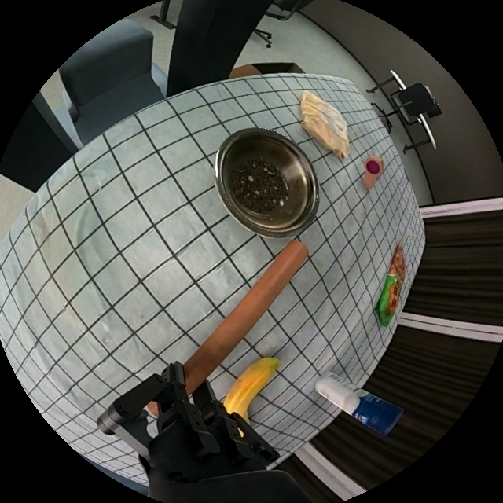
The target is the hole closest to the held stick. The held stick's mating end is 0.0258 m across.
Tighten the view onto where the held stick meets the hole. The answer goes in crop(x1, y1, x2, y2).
crop(180, 70, 430, 320)
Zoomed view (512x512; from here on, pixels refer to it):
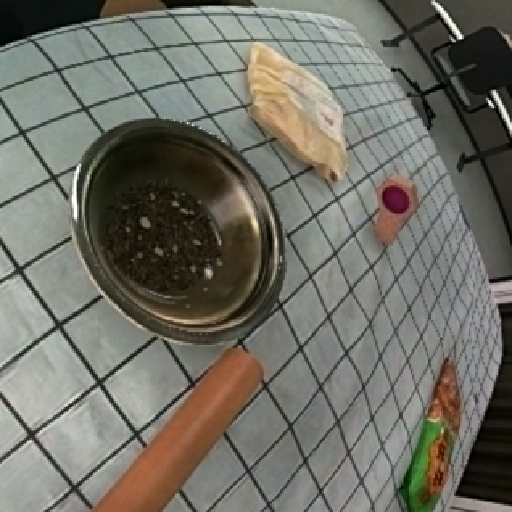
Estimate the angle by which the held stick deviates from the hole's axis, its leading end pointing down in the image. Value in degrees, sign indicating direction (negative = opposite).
-1
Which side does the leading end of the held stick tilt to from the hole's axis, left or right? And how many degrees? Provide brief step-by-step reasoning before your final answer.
Leading end at (244, 364)
50 mm back along its center line: (190, 434)
If it were straight, that would be at (183, 428)
The difference has a component of 8.9 px right
At about 2.0 px/mm, that's 8.9 / 2.0 = 4.4 mm
Its tail end leans asin(4.4 / 50) = 5° that way, so its leading end points left
Final answer: left, 5°
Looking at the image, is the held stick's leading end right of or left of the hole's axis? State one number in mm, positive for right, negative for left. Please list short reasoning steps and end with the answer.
Leading end at (244, 364), hole at (395, 200)
Gap along the axis ≈ 255.2 mm
Pushed straight in, it lands at (388, 196)
Its miss has a component of 7.7 px left
Scale that way ≈ 1.03 px/mm
Offset = 7.7 / 1.03 = 7.5 mm
Final answer: -7.5
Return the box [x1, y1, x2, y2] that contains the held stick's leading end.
[224, 346, 264, 380]
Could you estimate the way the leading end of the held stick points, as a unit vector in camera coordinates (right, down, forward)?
[0.63, -0.70, 0.33]
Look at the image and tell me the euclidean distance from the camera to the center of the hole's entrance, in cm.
40.0 cm
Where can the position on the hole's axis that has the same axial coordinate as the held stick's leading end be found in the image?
(255, 371)
